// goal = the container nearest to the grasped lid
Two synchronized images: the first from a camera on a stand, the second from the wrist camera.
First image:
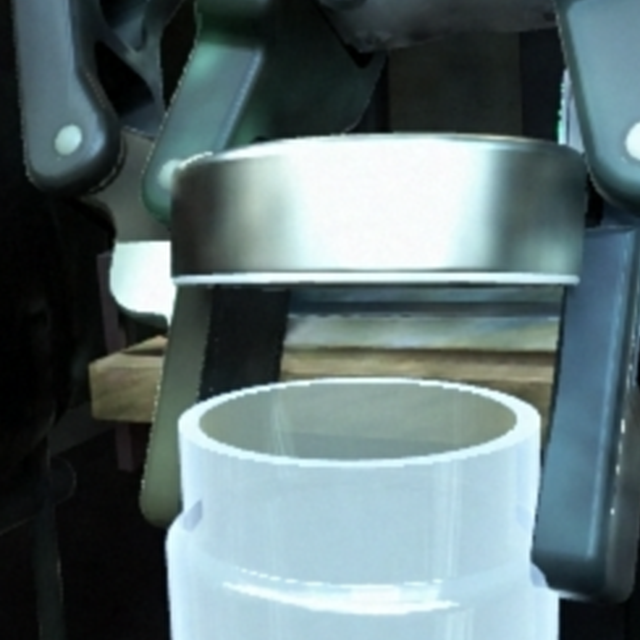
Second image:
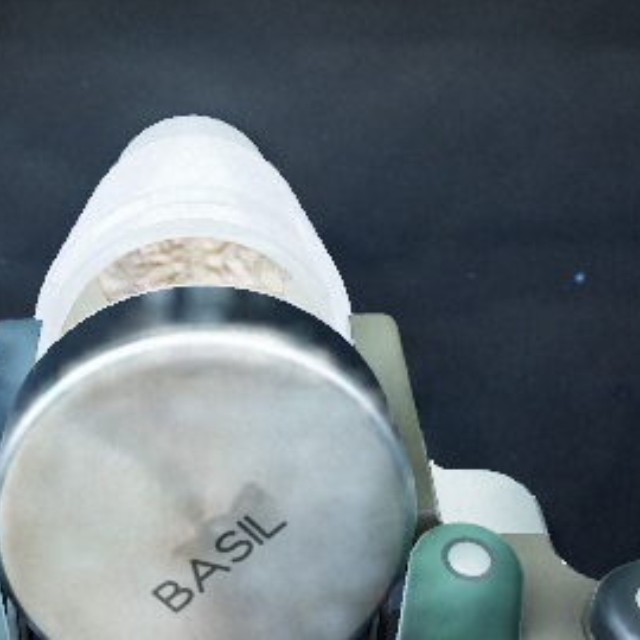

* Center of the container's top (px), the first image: (351, 414)
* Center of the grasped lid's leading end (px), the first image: (365, 286)
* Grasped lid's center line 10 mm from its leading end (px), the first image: (368, 196)
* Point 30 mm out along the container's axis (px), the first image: (346, 135)
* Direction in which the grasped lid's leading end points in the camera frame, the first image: [0.00, 1.00, 0.09]
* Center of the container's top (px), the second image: (194, 374)
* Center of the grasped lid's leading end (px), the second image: (201, 463)
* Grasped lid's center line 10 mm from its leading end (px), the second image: (203, 512)
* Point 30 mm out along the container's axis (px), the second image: (196, 465)
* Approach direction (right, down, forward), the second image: [-0.05, -0.23, 0.97]
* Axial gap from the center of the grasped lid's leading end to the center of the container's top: 13.4 mm
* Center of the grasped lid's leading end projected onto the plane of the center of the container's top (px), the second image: (199, 423)
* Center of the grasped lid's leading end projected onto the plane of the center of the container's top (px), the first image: (367, 401)
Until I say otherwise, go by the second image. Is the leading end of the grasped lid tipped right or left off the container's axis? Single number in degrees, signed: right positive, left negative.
-0.4
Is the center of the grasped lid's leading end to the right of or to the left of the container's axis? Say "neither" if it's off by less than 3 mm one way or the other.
neither
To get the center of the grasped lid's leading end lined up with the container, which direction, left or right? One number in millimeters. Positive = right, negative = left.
-0.5
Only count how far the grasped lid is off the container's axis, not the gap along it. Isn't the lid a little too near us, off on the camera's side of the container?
No
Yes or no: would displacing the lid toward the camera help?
Yes
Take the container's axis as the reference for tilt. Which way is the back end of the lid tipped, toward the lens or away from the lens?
Away from the lens
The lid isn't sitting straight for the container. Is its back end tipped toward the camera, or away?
Away
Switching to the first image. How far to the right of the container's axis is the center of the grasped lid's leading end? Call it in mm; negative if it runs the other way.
1.7
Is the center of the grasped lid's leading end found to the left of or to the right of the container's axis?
Right
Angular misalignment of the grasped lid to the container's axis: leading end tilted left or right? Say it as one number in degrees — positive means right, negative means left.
-2.7
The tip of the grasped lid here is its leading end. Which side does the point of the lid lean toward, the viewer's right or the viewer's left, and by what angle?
The viewer's left, 2.7°
